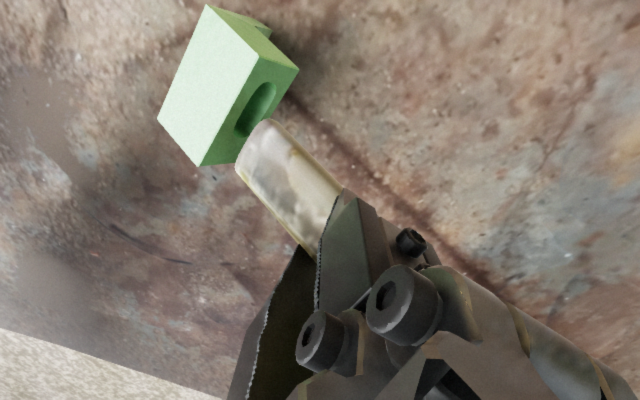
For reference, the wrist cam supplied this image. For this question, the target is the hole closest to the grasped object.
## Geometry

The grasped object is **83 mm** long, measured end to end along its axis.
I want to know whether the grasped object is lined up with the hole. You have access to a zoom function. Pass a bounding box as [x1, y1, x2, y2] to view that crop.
[170, 60, 370, 260]
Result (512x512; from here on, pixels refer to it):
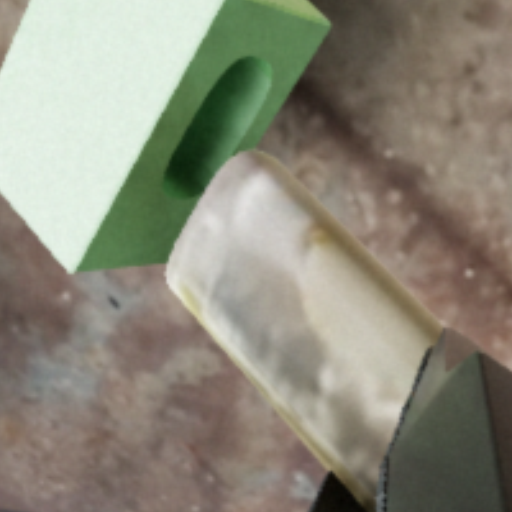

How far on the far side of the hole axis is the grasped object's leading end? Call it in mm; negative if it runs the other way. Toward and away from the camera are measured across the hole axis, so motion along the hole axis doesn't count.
-3.7

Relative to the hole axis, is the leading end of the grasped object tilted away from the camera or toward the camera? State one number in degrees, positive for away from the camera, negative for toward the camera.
7

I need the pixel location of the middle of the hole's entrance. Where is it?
(216, 132)

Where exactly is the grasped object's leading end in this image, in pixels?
(215, 218)

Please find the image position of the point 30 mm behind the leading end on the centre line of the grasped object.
(352, 364)

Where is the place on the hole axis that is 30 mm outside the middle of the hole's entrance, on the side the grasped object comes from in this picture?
(350, 272)

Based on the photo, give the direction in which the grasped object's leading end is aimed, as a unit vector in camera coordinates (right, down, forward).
[-0.65, -0.67, 0.35]

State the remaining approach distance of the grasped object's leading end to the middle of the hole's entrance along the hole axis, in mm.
11.9 mm

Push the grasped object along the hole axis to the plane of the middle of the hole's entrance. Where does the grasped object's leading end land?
(163, 162)
